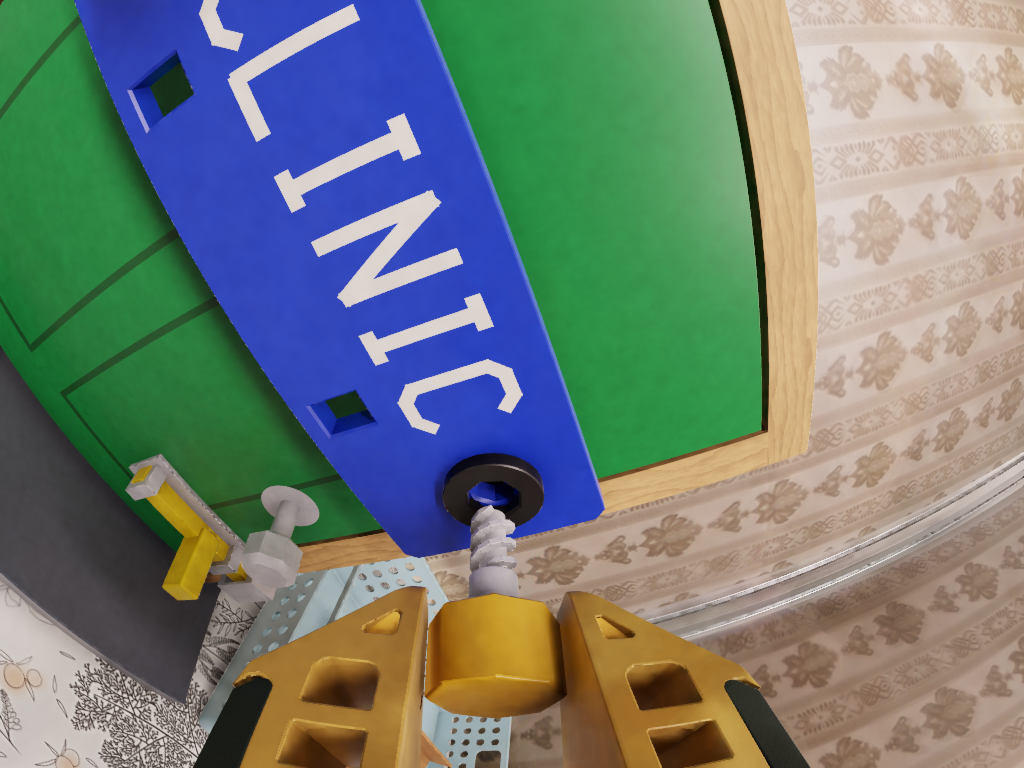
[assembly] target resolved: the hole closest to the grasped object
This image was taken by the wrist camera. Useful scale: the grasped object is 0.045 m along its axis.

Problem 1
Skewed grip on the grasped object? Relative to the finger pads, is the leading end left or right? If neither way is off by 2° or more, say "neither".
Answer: neither
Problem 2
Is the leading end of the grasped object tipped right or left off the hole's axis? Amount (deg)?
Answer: 1° left
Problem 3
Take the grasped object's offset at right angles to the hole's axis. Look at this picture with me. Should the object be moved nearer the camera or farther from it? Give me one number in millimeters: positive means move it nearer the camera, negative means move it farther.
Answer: +2.7 mm
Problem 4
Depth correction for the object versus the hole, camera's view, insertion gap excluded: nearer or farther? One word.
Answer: nearer
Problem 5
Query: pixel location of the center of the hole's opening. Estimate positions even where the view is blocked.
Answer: (493, 500)
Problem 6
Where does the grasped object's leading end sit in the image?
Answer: (492, 516)
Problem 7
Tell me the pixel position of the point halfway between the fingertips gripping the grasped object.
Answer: (492, 601)
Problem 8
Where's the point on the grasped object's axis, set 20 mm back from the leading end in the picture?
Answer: (493, 589)
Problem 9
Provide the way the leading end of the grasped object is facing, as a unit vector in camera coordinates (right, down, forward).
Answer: [-0.04, -0.58, 0.82]
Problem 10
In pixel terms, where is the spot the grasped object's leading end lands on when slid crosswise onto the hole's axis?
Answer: (493, 509)
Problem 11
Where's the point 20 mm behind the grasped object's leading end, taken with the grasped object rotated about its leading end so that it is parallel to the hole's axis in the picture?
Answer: (492, 589)
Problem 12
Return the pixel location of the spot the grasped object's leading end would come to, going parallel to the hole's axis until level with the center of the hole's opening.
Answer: (492, 507)
